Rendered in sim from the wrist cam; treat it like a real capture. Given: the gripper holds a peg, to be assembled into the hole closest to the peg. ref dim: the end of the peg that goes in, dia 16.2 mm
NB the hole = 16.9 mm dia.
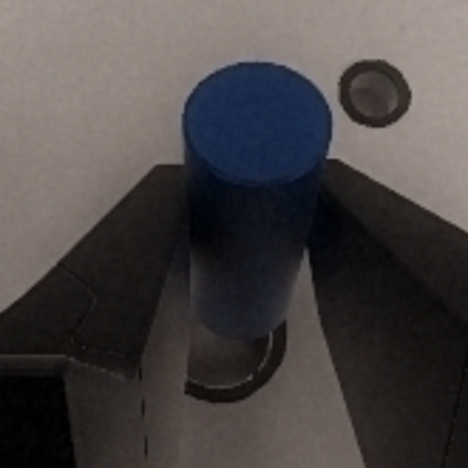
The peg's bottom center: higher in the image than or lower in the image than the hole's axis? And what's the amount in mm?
Higher, 6.6 mm
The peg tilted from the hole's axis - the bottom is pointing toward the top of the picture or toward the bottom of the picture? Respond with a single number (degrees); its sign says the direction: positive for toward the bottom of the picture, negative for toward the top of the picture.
17
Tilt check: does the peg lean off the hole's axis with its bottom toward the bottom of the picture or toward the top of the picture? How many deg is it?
Down, 17°
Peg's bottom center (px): (240, 293)
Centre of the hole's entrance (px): (219, 336)
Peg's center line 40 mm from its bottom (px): (252, 164)
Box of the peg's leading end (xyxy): [189, 246, 292, 341]
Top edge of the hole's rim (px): (219, 283)
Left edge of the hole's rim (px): (166, 335)
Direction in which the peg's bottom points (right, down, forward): [-0.01, 0.60, 0.80]
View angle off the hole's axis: 2°
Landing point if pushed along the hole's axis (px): (239, 295)
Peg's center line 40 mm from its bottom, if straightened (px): (253, 263)
